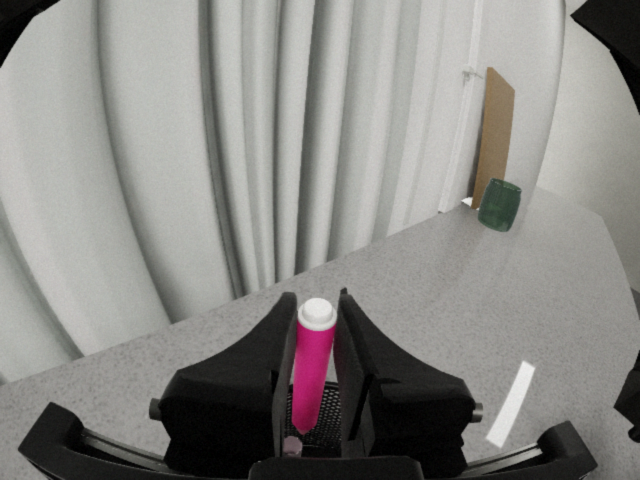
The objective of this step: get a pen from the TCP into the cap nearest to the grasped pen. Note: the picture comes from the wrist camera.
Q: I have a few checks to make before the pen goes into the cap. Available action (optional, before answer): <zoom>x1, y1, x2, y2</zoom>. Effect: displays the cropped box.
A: <zoom>250, 380, 350, 480</zoom>
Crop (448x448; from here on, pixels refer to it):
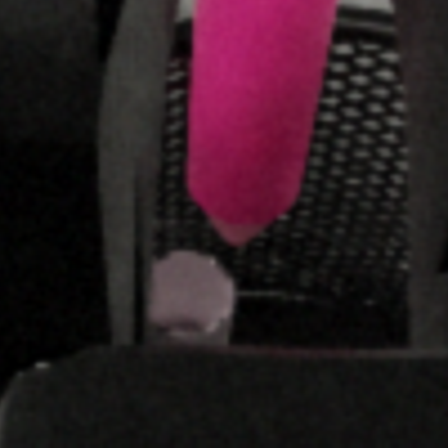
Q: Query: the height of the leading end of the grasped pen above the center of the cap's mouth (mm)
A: 17.6 mm
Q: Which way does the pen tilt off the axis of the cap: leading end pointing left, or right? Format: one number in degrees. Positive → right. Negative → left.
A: +1
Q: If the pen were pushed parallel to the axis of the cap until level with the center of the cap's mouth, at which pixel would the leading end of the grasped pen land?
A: [230, 277]
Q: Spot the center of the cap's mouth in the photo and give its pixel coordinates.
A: [184, 293]
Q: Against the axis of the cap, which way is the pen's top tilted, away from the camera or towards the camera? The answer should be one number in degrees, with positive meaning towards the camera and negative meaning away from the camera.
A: 0
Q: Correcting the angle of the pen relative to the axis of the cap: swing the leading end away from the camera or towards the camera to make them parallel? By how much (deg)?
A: 0°
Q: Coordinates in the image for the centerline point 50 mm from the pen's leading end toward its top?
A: [255, 84]
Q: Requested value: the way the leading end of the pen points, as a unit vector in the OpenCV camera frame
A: [-0.09, 0.87, 0.48]
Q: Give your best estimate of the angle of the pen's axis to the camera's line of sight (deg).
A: 23°
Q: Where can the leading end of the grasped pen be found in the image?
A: [236, 237]
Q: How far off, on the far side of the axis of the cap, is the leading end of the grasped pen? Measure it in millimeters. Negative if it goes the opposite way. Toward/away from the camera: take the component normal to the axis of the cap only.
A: +3.9
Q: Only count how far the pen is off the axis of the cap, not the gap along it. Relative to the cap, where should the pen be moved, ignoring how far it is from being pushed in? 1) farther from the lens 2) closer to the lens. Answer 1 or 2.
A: 2
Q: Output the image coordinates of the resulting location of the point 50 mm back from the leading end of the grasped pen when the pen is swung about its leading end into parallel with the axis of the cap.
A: [260, 83]
